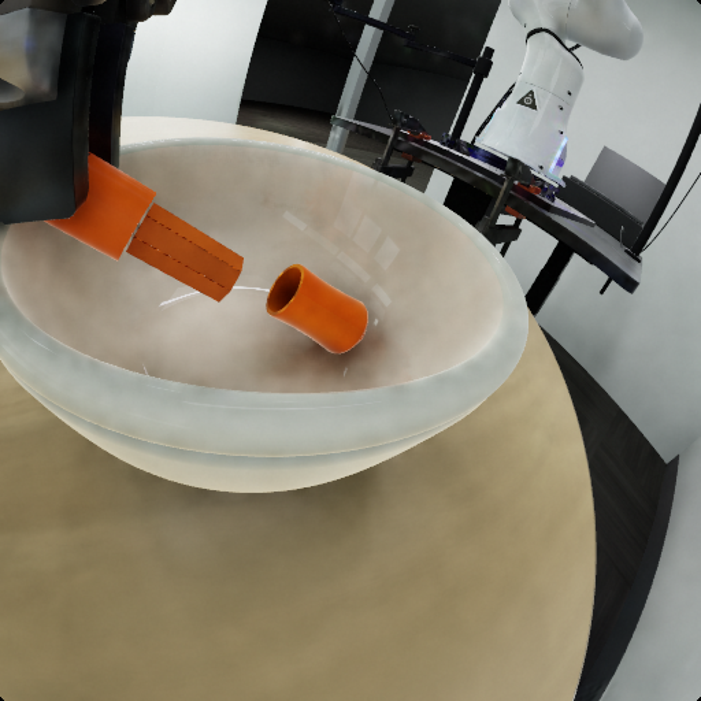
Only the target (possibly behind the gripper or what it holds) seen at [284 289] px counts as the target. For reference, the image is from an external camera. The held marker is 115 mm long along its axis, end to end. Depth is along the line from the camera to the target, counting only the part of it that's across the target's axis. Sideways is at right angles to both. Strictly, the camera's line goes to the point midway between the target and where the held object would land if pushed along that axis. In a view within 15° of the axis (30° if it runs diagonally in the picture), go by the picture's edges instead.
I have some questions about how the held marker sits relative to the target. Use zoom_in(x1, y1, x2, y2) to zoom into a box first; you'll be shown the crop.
zoom_in(20, 100, 330, 410)
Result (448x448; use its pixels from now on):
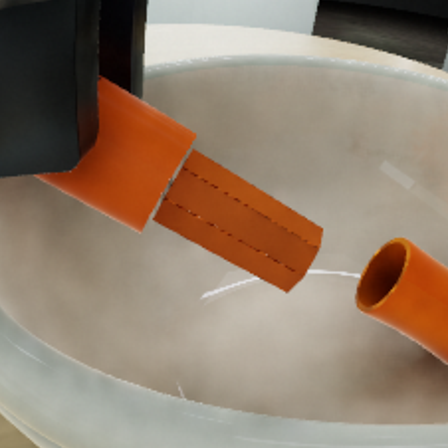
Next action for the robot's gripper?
Shift the held marker 0.5 cm toward the top of the picture and 0.6 cm away from the viewer. Then push it straight in.
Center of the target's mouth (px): [381, 273]
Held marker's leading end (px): [301, 259]
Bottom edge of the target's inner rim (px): [362, 306]
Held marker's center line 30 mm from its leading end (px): [153, 174]
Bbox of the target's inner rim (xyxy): [358, 242, 406, 307]
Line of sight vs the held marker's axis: 72.2°
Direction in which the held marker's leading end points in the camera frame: [0.65, 0.37, 0.66]
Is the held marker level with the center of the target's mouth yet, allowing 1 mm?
No
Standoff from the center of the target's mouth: 1.8 cm
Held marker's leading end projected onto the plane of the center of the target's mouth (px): [379, 303]
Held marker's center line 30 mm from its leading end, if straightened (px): [152, 175]
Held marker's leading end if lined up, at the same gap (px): [308, 229]
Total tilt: 0.5°
